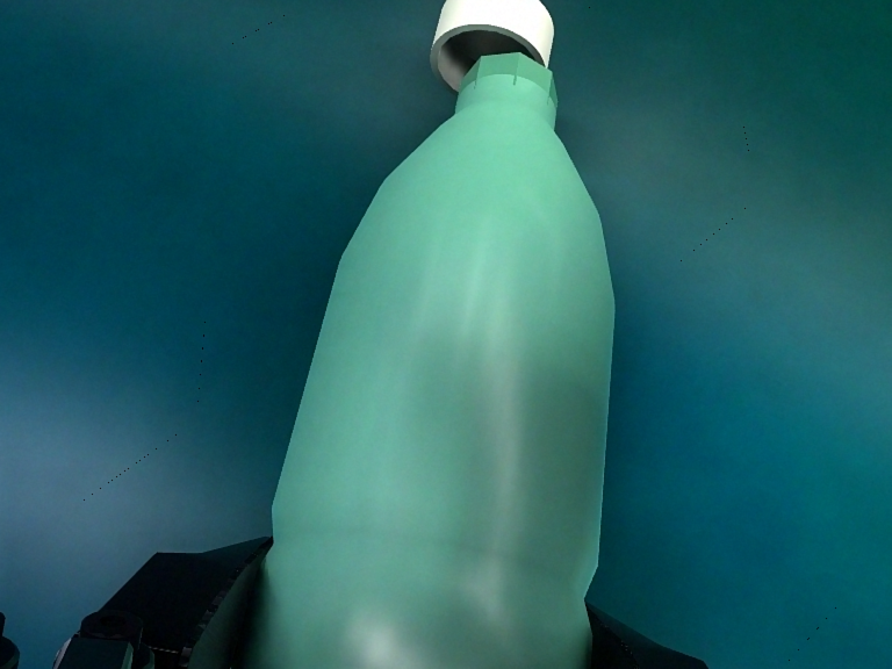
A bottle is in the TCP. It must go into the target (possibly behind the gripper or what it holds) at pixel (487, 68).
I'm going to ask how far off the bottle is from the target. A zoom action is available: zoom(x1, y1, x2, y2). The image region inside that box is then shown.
zoom(250, 0, 700, 450)
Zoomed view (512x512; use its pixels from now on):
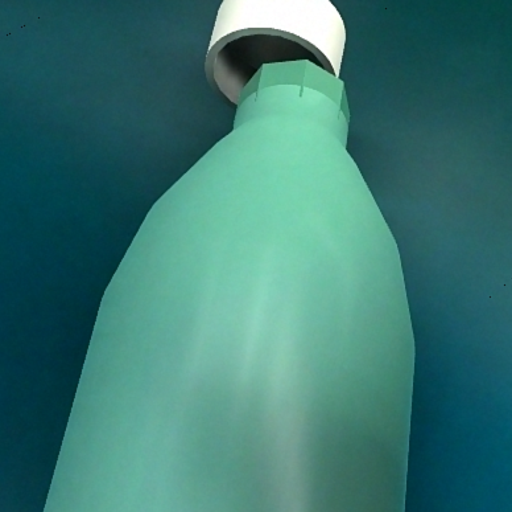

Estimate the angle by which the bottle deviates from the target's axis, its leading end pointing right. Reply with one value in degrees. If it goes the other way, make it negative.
-1

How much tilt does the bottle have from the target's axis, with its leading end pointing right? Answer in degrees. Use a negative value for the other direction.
-1

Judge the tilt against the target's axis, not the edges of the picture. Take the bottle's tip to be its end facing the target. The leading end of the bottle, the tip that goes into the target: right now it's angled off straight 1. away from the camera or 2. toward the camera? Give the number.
1

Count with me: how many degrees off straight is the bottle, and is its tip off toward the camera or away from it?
7 degrees, away from the camera.

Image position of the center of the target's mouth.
(270, 78)

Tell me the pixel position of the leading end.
(295, 103)

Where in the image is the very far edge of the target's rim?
(262, 115)

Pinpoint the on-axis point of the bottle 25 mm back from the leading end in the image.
(280, 187)

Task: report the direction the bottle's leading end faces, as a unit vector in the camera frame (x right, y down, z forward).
[0.16, -0.86, 0.48]

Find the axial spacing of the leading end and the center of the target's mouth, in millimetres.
5.5

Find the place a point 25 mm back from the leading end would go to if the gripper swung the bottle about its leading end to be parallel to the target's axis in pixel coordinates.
(276, 195)

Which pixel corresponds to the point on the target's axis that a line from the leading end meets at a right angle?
(265, 97)

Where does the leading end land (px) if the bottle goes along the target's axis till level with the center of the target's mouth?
(299, 83)
